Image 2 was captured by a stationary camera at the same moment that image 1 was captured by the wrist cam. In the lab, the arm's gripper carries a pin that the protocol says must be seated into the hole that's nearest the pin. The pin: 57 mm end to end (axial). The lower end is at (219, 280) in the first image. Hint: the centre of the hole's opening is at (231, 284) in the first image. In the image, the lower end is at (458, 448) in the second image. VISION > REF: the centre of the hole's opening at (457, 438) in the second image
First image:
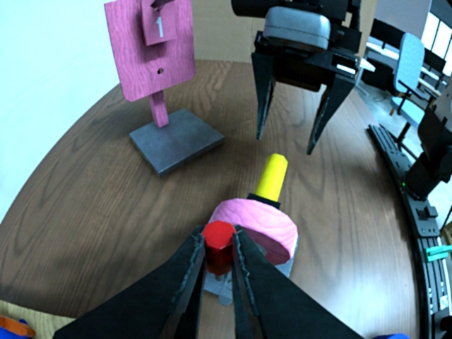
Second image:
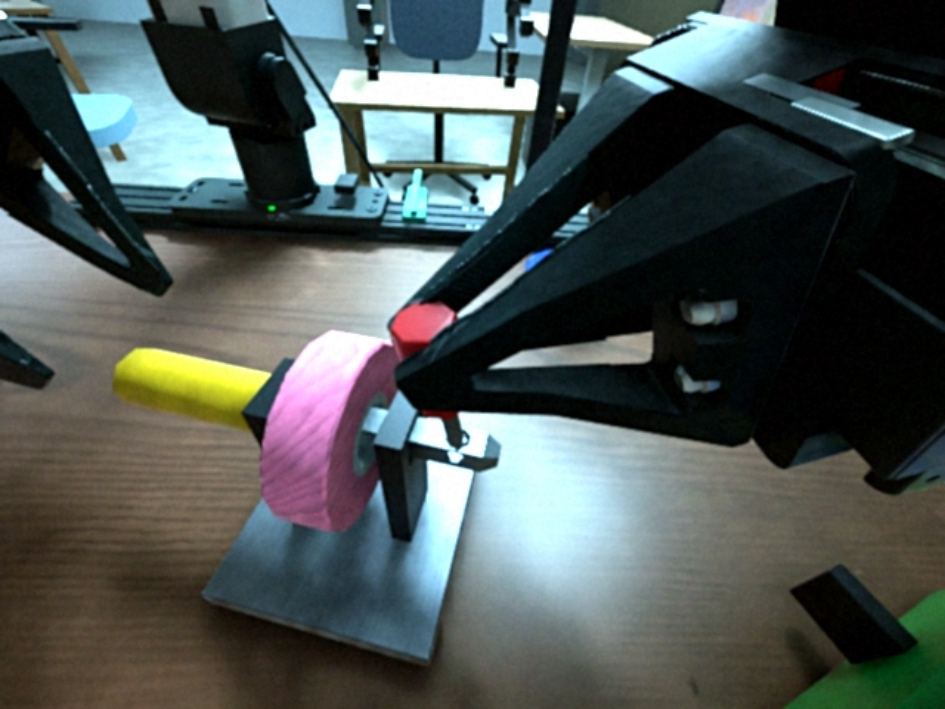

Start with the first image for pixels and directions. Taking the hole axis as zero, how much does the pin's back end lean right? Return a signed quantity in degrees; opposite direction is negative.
1

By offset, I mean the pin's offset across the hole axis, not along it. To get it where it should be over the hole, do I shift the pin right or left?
right

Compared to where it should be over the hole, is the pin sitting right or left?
left

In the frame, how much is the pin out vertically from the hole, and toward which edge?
1.6 mm, toward the top edge

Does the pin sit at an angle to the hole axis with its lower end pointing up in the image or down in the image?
Down

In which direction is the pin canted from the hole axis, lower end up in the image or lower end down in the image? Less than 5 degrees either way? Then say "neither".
Down
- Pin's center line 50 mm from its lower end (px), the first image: (219, 241)
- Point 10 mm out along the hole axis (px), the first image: (232, 282)
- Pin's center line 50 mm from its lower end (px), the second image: (428, 341)
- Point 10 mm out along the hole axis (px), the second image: (459, 422)
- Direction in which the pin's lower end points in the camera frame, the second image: [0.12, 0.69, 0.72]
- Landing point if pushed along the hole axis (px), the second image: (457, 460)
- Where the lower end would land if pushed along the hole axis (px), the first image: (219, 282)
